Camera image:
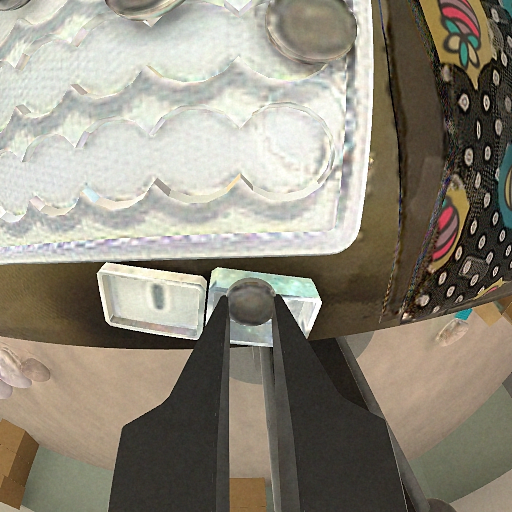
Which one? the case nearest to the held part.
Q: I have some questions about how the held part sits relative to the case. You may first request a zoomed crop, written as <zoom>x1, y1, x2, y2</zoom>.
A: <zoom>170, 180, 380, 390</zoom>
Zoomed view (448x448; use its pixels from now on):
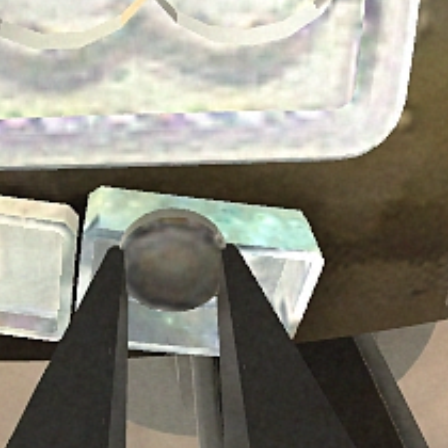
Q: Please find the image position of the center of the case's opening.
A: (195, 302)
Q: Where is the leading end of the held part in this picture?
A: (172, 253)
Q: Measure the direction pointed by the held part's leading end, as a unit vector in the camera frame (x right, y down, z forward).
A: [-0.03, -0.37, 0.93]
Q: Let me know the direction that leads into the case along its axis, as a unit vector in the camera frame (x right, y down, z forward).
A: [-0.06, -0.47, 0.88]
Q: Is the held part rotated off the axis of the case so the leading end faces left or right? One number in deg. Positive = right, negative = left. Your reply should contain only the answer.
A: +1
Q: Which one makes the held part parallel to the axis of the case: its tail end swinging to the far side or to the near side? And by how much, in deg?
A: 7° to the far side
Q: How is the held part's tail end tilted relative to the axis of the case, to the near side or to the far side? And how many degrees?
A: 7° to the near side
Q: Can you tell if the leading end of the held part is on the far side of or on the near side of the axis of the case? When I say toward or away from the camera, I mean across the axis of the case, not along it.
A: near side
